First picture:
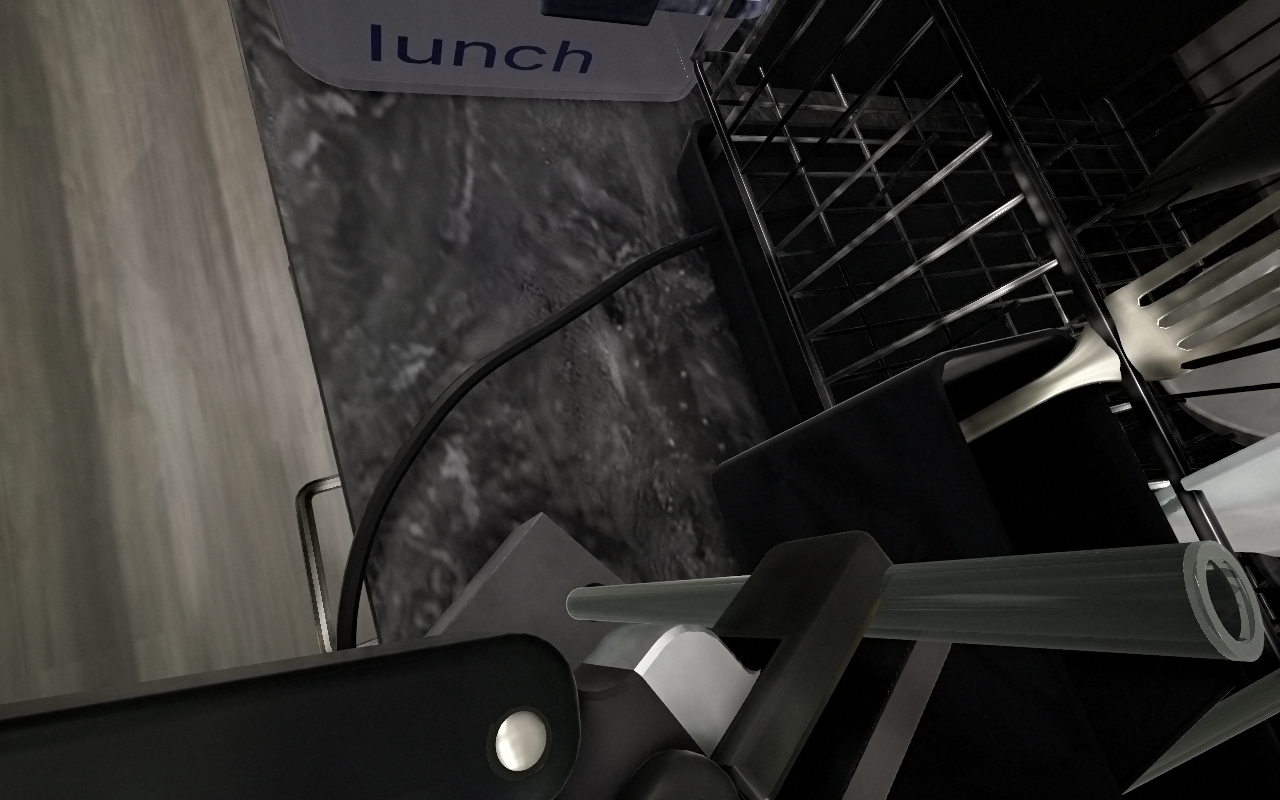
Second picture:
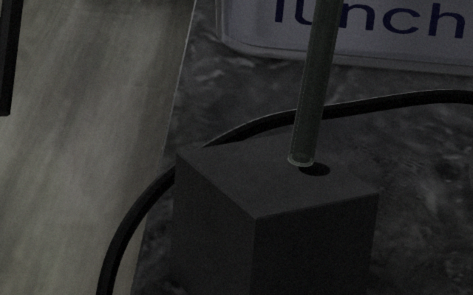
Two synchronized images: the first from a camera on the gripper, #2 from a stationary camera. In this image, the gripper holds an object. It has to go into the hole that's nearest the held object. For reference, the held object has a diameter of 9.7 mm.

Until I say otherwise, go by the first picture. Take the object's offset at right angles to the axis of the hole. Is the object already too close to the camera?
Yes

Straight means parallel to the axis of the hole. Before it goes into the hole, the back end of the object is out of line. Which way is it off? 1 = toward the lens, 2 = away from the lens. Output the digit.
2
